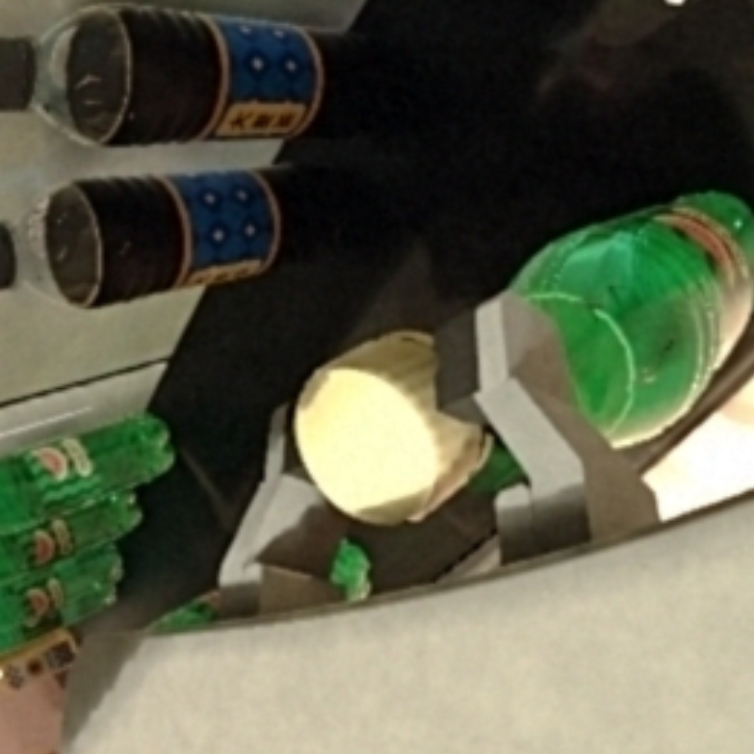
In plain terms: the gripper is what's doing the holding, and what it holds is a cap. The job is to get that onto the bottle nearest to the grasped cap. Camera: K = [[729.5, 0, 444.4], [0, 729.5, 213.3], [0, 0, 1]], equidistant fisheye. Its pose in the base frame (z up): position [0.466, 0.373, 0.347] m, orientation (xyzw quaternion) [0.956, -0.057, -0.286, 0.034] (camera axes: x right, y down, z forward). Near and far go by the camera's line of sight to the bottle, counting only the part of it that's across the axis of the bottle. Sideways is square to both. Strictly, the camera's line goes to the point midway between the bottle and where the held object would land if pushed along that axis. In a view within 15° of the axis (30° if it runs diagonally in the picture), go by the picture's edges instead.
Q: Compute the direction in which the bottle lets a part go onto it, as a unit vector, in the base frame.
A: [0.00, 0.00, -1.00]

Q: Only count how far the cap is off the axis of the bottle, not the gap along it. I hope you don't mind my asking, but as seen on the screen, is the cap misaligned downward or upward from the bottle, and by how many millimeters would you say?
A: Upward, 8 mm

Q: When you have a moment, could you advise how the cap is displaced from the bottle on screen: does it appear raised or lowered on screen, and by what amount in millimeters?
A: Raised, 8 mm

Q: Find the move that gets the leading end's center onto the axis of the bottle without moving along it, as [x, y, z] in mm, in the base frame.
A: [3.7, -7.4, 0.0]

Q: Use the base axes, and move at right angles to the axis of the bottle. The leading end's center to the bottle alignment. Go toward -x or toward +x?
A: +x

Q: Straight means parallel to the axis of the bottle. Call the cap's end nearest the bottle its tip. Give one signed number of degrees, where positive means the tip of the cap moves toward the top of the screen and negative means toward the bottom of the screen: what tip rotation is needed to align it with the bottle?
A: -3

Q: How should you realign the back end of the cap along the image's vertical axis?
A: Tilt it up

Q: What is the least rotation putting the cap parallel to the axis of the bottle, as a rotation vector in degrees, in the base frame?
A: [-2, -3, 0]
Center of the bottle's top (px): (466, 433)
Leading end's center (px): (419, 410)
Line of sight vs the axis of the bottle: 38°
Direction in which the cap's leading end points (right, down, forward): [0.50, -0.13, 0.86]
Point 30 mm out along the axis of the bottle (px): (369, 495)
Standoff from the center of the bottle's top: 9 mm
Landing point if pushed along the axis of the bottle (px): (445, 396)
